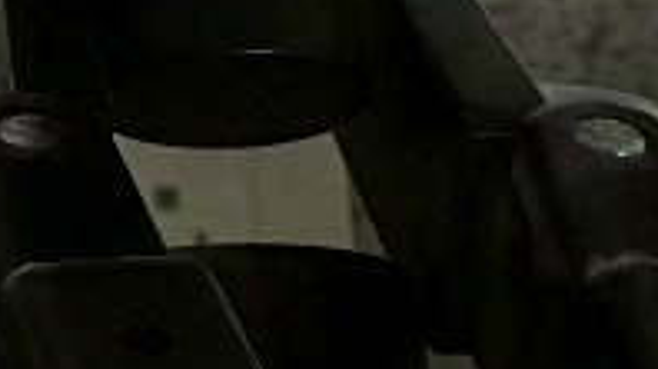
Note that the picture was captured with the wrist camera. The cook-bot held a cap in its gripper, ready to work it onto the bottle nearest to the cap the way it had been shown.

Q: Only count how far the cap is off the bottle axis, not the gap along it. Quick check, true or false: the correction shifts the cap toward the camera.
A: True
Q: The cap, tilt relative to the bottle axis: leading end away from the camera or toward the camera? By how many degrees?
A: 2 degrees toward
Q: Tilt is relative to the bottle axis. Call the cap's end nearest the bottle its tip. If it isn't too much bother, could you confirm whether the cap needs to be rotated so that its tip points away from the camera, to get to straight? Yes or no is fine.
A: Yes
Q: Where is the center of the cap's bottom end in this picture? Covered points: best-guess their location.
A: [233, 282]
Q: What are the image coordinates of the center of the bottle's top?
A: [226, 106]
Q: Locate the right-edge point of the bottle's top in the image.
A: [377, 100]
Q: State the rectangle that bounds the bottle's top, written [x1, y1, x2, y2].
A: [81, 53, 376, 151]
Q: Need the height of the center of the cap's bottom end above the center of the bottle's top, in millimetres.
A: 13.7
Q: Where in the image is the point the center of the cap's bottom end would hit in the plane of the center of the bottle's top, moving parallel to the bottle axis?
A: [224, 127]
